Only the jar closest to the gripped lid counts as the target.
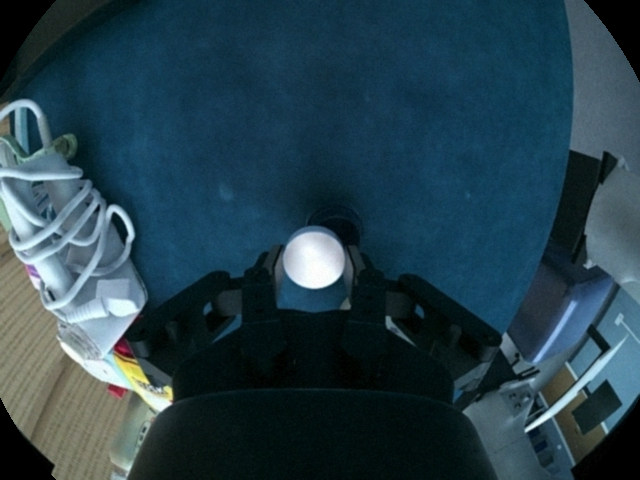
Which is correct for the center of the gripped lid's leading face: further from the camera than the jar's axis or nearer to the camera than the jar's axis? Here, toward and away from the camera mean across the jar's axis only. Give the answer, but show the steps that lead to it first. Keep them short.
Leading end at (314, 254), jar at (336, 240)
Gap along the axis ≈ 3.6 mm
Pushed straight on, it lands at (314, 251)
Its miss has a component of 9.7 px further from the camera
Scale that way ≈ 1.29 px/mm
Offset = 9.7 / 1.29 = 7.5 mm
Final answer: Further

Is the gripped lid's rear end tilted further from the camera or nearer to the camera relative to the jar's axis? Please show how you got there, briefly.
If it were straight, the gripped lid would be seen about 31° from end-on
It's seen about 22° from end-on
Its rear end leans 31 - 22 = 9° nearer to the camera, so its leading end points further from the camera
Final answer: Nearer

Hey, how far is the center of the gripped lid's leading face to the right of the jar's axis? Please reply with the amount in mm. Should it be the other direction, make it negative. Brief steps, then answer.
Leading end at (314, 254), jar at (336, 240)
Gap along the axis ≈ 3.6 mm
Pushed straight on, it lands at (314, 251)
Its miss has a component of 22.5 px to the left
Scale that way ≈ 1.48 px/mm
Offset = 22.5 / 1.48 = 15.2 mm
Final answer: -15.2

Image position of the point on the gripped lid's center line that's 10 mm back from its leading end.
(314, 260)

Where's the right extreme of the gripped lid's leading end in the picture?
(344, 251)

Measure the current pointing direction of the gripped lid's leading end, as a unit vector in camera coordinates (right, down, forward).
[-0.01, -0.33, 0.94]

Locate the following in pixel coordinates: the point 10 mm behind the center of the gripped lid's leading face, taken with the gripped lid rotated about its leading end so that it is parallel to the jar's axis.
(314, 262)
